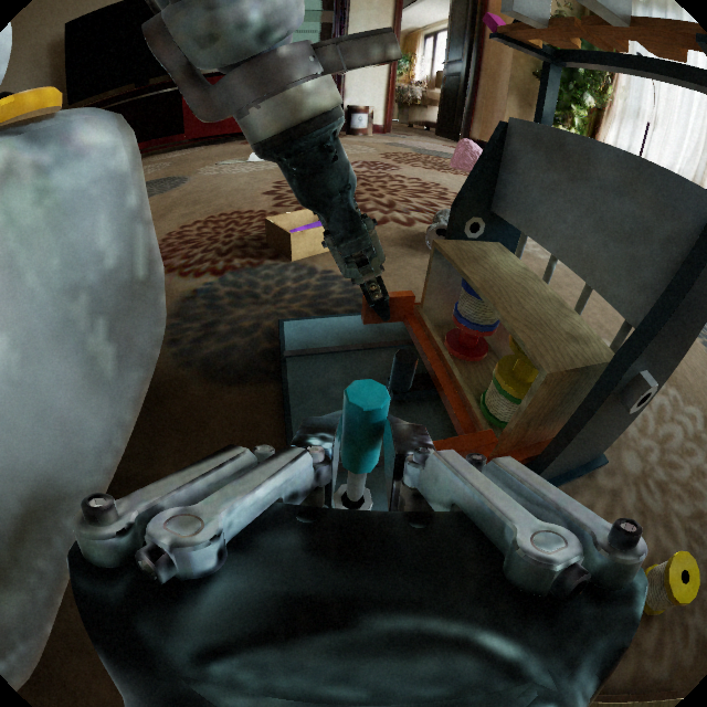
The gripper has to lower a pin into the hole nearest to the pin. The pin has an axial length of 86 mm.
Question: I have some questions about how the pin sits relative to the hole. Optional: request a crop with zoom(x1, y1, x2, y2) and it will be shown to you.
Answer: zoom(280, 440, 400, 560)
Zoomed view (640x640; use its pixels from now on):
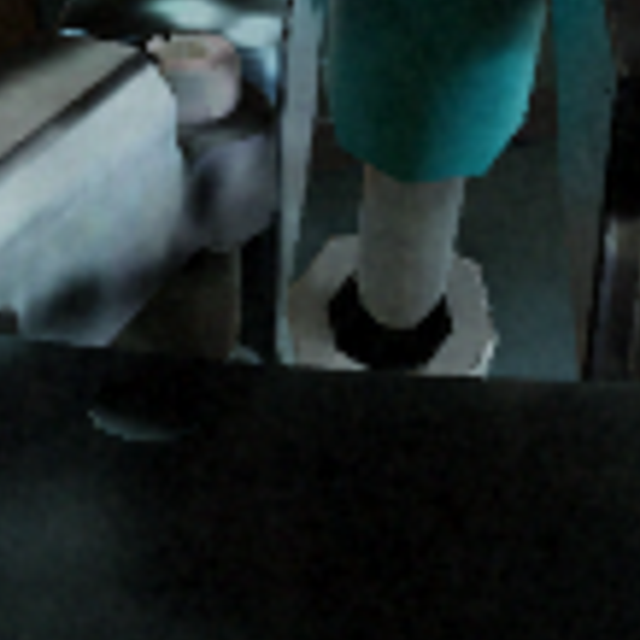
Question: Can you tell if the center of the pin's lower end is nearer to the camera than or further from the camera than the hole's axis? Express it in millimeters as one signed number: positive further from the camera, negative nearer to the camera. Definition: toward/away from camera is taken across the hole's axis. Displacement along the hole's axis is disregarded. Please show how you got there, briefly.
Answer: Bottom at (396, 308), hole at (389, 317)
Gap along the axis ≈ 2.0 mm
Pushed straight in, it lands at (395, 314)
Its miss has a component of 3.6 px further from the camera
Scale that way ≈ 8.18 px/mm
Offset = 3.6 / 8.18 = 0.4 mm
Final answer: 0.4
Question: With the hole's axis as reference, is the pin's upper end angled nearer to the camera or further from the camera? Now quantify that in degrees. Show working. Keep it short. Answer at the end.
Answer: Bottom at (396, 308)
50 mm back along its center line: (431, 44)
If it were straight, that would be at (429, 87)
The difference has a component of 44.0 px further from the camera
At about 9.89 px/mm, that's 44.0 / 9.89 = 4.4 mm
Its upper end leans asin(4.4 / 50) = 5° that way, so its bottom points nearer to the camera
Final answer: Further, 5°
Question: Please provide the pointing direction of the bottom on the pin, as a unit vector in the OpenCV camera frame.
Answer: [-0.06, 0.79, 0.61]
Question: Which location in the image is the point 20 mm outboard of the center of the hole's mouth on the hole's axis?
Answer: (400, 244)
